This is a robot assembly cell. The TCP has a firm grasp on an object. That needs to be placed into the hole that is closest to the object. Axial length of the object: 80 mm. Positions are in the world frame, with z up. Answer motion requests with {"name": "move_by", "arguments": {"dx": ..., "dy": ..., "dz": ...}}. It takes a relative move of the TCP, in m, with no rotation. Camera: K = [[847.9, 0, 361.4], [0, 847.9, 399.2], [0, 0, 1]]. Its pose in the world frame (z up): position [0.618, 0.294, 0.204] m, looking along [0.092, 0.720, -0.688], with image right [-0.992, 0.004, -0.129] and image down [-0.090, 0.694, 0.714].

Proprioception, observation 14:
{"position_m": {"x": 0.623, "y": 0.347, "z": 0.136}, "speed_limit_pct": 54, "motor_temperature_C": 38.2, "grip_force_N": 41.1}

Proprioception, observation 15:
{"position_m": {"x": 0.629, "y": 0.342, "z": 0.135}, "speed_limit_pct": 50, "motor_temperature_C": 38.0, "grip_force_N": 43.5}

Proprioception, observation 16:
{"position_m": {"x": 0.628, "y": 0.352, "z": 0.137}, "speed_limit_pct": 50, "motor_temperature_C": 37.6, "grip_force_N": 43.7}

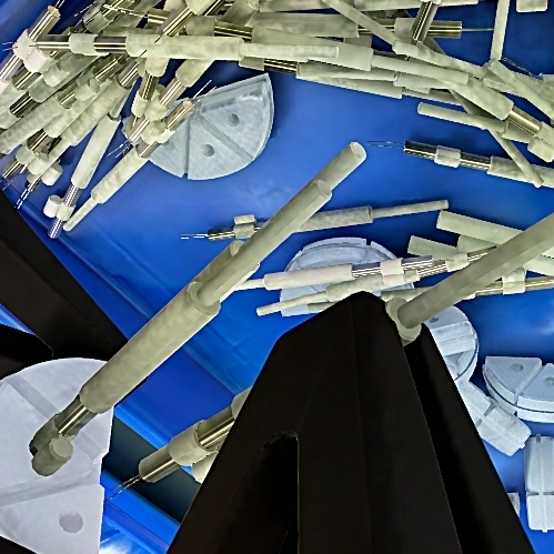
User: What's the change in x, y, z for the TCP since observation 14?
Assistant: {"x": 0.005, "y": 0.005, "z": 0.001}
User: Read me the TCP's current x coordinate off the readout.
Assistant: 0.628
